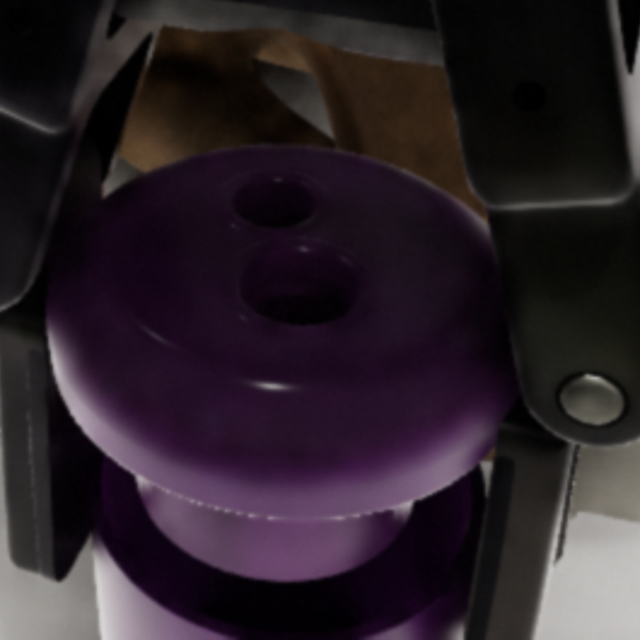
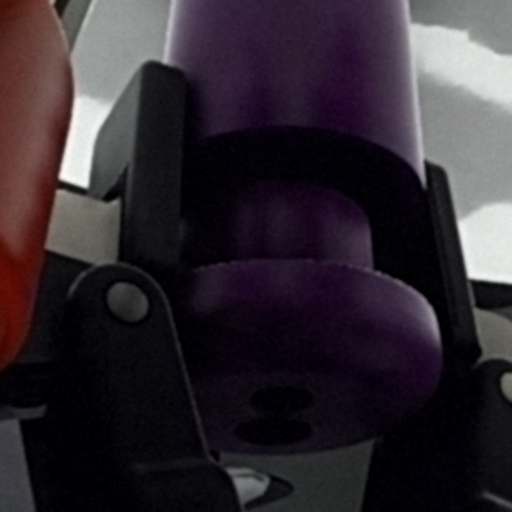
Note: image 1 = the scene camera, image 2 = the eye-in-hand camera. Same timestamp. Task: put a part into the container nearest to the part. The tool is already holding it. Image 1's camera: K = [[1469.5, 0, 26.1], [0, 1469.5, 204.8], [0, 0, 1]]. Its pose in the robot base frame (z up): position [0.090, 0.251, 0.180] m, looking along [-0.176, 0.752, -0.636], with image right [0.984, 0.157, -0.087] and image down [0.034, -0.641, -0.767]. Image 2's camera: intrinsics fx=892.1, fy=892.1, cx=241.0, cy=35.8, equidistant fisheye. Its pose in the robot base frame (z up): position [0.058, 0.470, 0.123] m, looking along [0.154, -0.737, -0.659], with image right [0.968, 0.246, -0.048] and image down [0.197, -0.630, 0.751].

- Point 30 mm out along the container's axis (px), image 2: (281, 393)
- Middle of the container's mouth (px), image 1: (283, 476)
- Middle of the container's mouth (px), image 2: (286, 206)
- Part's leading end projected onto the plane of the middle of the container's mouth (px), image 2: (275, 213)
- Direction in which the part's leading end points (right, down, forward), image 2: [0.01, -0.71, 0.70]
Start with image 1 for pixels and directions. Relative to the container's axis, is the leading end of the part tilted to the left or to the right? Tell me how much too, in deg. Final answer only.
1° left
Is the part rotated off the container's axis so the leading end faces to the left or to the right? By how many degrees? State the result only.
1° left
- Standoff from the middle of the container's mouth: 3.7 mm
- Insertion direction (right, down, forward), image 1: [0.09, 0.77, 0.64]
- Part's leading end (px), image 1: (273, 472)
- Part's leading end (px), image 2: (274, 234)
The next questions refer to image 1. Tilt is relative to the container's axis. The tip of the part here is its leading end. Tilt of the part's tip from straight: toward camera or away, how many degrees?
Toward, 4°
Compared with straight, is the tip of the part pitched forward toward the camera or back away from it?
The tip is pitched forward toward the camera.
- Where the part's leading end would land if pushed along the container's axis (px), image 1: (272, 494)
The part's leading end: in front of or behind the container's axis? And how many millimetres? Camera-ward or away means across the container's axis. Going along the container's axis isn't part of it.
2.6 mm in front
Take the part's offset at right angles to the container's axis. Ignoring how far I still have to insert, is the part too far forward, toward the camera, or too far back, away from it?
It's too far forward.
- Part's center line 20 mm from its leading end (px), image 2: (276, 352)
